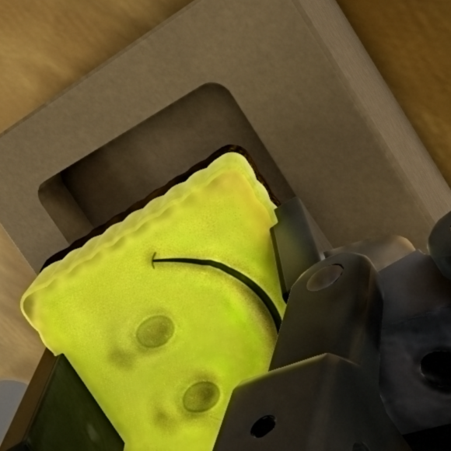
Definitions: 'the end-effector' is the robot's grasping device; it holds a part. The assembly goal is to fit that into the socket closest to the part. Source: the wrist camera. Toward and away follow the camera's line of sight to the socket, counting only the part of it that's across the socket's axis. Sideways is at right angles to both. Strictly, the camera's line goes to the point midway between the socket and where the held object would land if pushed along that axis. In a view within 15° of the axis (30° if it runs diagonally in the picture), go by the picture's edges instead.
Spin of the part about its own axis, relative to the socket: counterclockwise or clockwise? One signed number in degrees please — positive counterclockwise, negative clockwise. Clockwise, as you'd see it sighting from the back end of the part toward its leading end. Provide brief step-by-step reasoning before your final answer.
Across its leading end, its midline runs from (104, 360) to (306, 240)
Matched to the socket, that would run from (103, 358) to (307, 242)
So it's rolled about 1° counterclockwise
Answer: 1
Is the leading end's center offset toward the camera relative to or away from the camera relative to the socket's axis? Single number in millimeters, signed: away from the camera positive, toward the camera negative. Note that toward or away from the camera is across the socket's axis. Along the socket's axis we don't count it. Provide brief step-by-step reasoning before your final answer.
Leading end at (202, 302), socket at (186, 240)
Gap along the axis ≈ 12.7 mm
Pushed straight in, it lands at (217, 272)
Its miss has a component of 11.9 px away from the camera
Scale that way ≈ 3.67 px/mm
Offset = 11.9 / 3.67 = 3.2 mm
Answer: 3.2
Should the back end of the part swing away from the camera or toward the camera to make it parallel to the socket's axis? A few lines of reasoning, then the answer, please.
Leading end at (202, 302)
20 mm back along its center line: (198, 342)
If it were straight, that would be at (173, 358)
The difference has a component of 23.0 px toward the camera
At about 4.19 px/mm, that's 23.0 / 4.19 = 5.5 mm
Its back end leans asin(5.5 / 20) = 16° that way, so its leading end points away from the camera
Answer: Away
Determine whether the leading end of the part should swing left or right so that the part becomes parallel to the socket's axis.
Right
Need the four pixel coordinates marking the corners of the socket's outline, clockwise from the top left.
(31, 189), (218, 74), (361, 297), (159, 374)
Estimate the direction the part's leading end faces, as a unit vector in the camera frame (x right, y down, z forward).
[0.11, -0.17, 0.98]
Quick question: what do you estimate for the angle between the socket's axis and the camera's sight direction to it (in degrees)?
33°
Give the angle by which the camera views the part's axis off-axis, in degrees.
22°
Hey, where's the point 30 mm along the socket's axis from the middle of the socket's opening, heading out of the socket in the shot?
(140, 310)
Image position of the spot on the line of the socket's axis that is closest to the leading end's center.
(168, 267)
